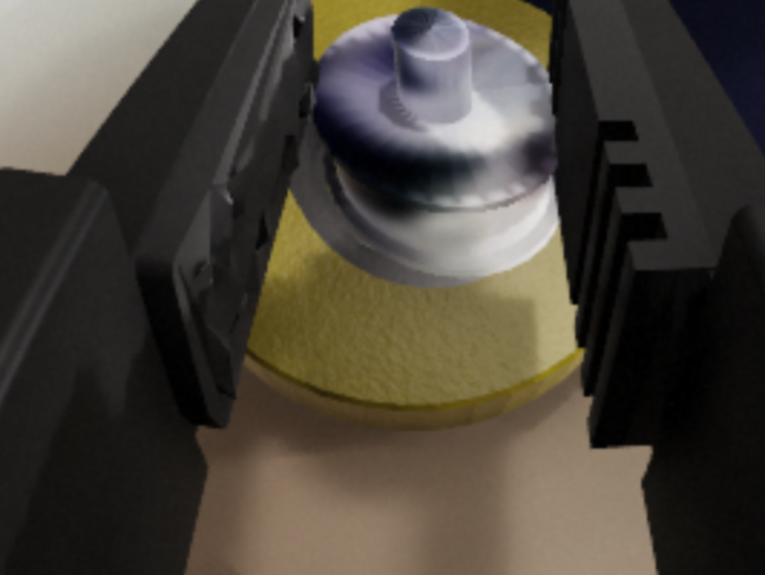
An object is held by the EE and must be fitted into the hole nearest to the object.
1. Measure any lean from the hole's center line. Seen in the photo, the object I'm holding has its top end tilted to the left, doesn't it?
Yes
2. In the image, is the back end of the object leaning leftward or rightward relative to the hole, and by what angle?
Leftward, 3°
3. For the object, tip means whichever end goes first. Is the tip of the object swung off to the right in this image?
Yes.
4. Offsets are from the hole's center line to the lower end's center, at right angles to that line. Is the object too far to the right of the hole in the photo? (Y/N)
Y
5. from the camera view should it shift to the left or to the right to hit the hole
to the left
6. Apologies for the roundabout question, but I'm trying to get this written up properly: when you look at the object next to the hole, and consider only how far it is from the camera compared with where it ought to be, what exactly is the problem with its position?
It's too close to the camera
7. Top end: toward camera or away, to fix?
toward
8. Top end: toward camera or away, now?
away
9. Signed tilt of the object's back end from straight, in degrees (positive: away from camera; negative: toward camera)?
+11°
